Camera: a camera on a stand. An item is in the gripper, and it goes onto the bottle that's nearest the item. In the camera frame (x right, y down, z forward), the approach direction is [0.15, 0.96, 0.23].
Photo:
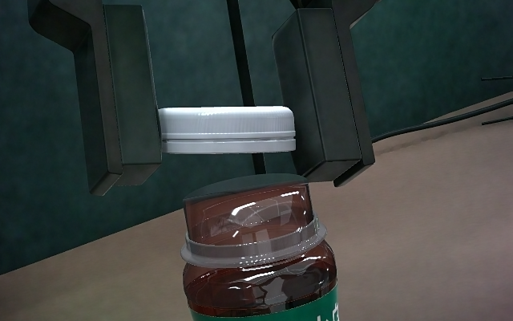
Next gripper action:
Swing the item's top 8° to the left and 11° toward the viewer, pivoting on its leading end. Shift the item 4 mm to the right and 5 mm toward the viewer. Then guide it straight on.
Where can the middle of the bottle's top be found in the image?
[245, 191]
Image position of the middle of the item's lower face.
[223, 151]
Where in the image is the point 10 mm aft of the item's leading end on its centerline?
[223, 115]
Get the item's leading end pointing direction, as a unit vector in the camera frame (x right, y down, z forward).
[0.02, 1.00, 0.04]
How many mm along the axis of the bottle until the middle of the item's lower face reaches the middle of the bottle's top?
11 mm
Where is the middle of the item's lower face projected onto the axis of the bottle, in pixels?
[238, 152]
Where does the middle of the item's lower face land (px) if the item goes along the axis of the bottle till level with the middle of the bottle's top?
[229, 188]
